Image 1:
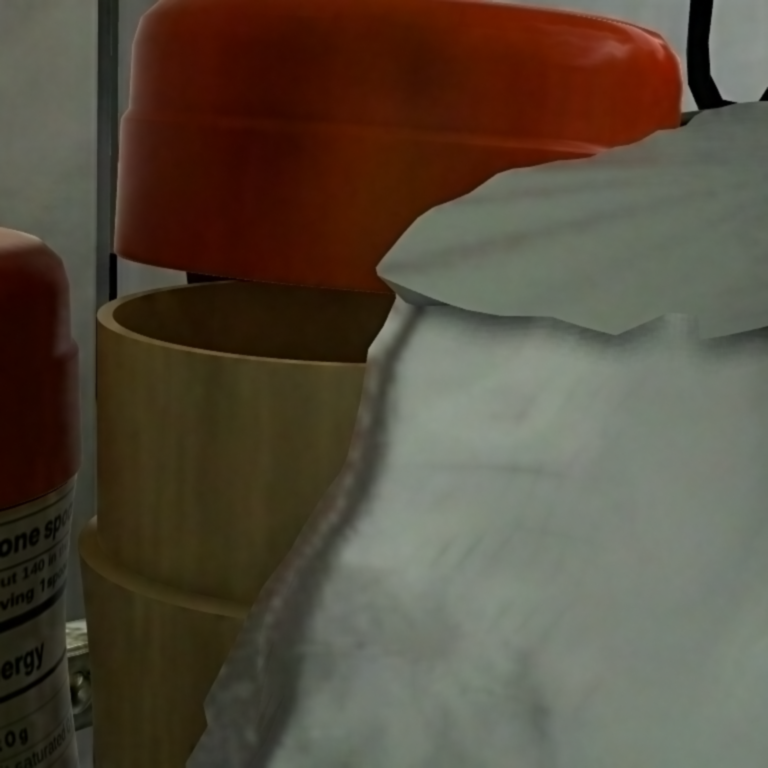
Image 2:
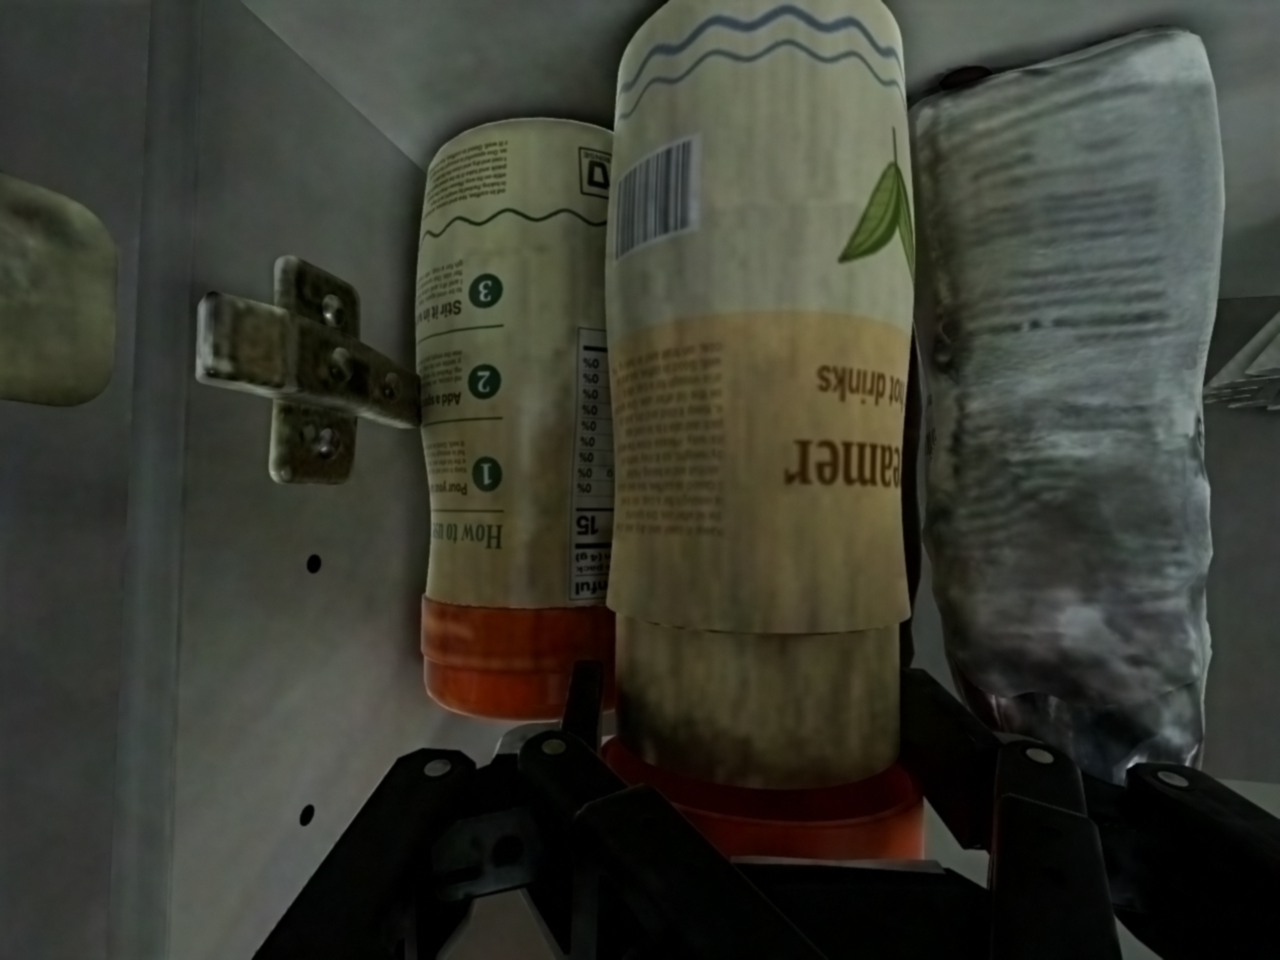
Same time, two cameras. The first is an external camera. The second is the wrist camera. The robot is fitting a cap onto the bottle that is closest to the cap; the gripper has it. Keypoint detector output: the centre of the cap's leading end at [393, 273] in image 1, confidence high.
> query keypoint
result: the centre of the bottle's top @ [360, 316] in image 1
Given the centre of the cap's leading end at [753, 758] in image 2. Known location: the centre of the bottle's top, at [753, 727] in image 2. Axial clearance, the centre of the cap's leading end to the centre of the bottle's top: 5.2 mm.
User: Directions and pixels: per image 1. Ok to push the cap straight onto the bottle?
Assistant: No. Swing the cap's tail end 2° left and 4° closer to the camera, pivoting on its leading end. Move the cap 4.2 mm left and 4.9 mm closer to the camera. Then guide it straight on.
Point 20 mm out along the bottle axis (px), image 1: [366, 164]
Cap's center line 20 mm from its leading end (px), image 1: [404, 123]
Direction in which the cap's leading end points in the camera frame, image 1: [-0.07, 0.99, 0.13]
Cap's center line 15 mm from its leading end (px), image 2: [751, 825]
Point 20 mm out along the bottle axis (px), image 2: [753, 809]
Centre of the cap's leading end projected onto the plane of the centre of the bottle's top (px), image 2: [753, 736]
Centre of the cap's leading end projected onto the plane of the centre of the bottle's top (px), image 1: [392, 311]
